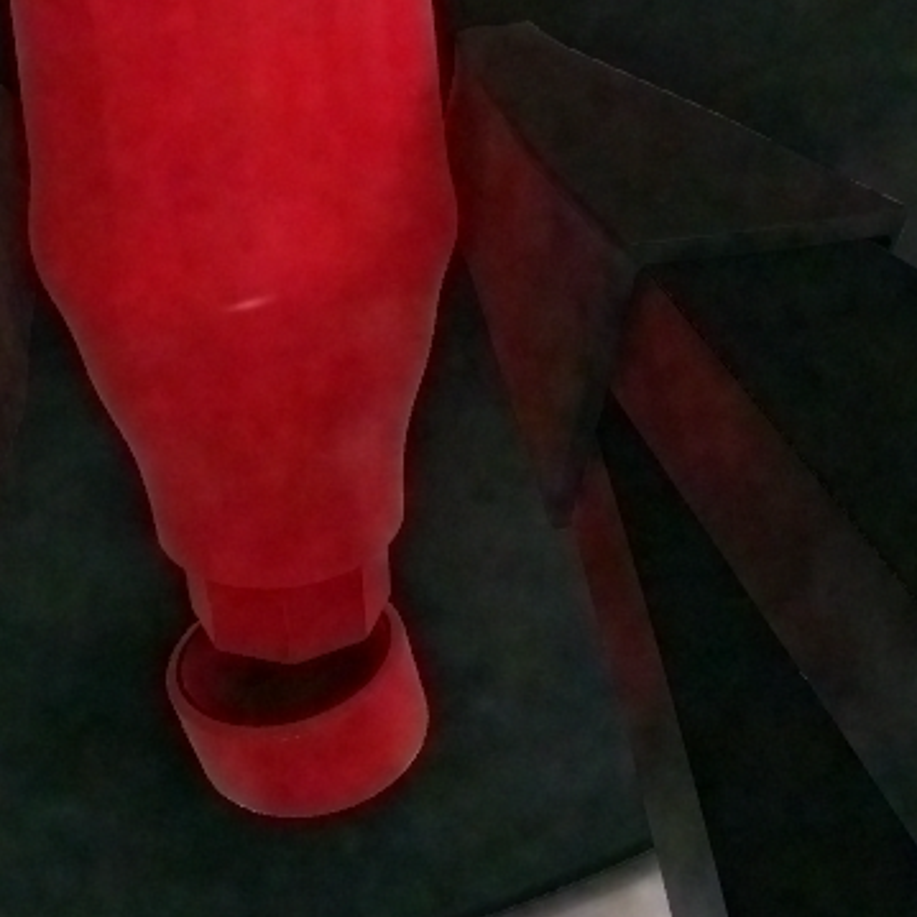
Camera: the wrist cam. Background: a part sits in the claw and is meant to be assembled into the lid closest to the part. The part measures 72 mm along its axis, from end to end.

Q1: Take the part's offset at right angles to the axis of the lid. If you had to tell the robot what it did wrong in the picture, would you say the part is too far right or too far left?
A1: I'd say it's too far right.
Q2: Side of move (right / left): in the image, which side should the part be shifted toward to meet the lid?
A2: Left
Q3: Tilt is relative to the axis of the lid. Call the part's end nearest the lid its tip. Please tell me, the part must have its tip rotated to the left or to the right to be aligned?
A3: To the right.
